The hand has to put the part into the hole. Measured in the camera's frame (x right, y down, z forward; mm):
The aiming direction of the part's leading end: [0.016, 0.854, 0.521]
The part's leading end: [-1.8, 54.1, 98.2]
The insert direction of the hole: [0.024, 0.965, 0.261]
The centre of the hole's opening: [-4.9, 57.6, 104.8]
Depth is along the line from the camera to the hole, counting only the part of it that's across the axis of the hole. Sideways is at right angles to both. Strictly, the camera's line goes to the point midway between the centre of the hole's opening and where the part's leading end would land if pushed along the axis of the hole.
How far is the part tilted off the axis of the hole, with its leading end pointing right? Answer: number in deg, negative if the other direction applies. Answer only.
+1
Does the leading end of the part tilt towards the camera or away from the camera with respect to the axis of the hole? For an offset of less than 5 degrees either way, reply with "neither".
Away
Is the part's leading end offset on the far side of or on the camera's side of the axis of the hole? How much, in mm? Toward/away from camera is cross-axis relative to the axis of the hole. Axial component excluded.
Camera's side, 5.6 mm
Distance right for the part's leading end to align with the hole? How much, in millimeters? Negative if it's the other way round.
-2.9
